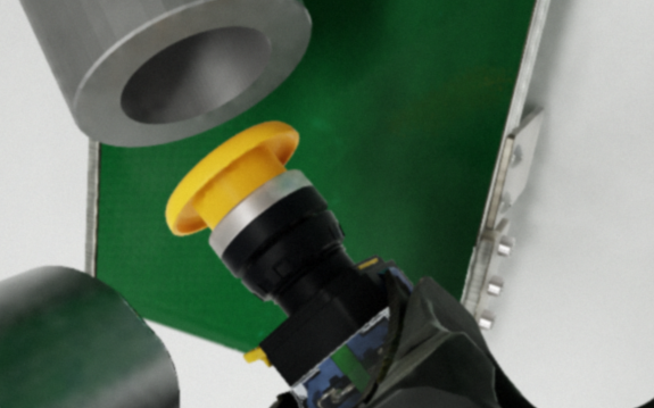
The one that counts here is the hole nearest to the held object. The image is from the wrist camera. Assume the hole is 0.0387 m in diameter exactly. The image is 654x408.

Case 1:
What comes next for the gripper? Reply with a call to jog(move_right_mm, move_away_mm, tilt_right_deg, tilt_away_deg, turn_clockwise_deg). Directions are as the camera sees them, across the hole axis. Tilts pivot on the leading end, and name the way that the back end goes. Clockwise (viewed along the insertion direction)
jog(3.8, -3.0, -12, -4, 0)
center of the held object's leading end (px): (222, 166)
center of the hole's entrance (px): (197, 78)
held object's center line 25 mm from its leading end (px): (287, 247)
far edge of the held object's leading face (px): (231, 185)
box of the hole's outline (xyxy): [120, 26, 271, 124]
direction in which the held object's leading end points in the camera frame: [-0.62, -0.78, 0.07]
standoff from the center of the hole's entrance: 21 mm
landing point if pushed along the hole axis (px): (185, 90)
